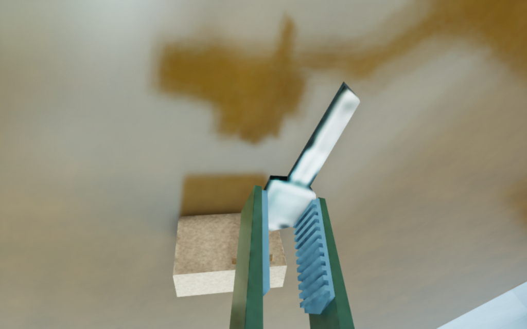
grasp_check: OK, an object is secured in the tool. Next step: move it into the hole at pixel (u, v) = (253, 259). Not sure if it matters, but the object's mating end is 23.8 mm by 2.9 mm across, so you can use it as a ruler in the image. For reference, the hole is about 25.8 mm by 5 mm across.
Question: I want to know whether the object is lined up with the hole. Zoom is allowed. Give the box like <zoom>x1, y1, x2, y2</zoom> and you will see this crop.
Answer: <zoom>180, 60, 410, 290</zoom>
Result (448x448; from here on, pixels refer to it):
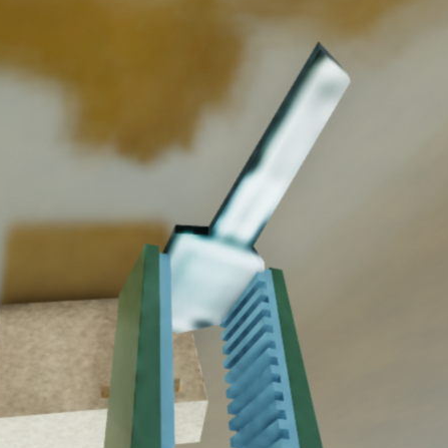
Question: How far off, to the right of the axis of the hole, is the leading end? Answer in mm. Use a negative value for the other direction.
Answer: 7
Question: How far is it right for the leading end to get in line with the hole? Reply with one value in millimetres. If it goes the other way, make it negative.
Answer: -7
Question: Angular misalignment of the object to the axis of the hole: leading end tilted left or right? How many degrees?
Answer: left, 14°
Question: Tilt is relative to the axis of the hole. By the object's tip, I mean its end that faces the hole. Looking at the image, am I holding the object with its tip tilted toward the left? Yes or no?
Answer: Yes
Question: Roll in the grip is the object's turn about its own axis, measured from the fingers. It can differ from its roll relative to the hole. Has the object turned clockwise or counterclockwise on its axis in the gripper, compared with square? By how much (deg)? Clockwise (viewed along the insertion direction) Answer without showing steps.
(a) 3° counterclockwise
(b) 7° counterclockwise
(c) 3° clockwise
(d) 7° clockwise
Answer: d
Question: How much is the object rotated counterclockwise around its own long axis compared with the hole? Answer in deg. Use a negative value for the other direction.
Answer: -12
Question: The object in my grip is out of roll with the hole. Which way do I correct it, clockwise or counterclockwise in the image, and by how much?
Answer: Counterclockwise, by 12°.
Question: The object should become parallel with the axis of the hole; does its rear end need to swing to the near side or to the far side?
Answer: far side
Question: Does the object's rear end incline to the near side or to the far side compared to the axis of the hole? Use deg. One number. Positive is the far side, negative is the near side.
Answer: -4
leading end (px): [171, 327]
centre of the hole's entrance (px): [141, 387]
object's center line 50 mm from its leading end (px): [241, 208]
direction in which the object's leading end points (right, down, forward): [-0.31, 0.68, 0.66]
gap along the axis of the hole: 31 mm
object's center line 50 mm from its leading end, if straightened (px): [189, 187]
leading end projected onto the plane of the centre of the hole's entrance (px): [163, 390]
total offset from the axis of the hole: 7 mm
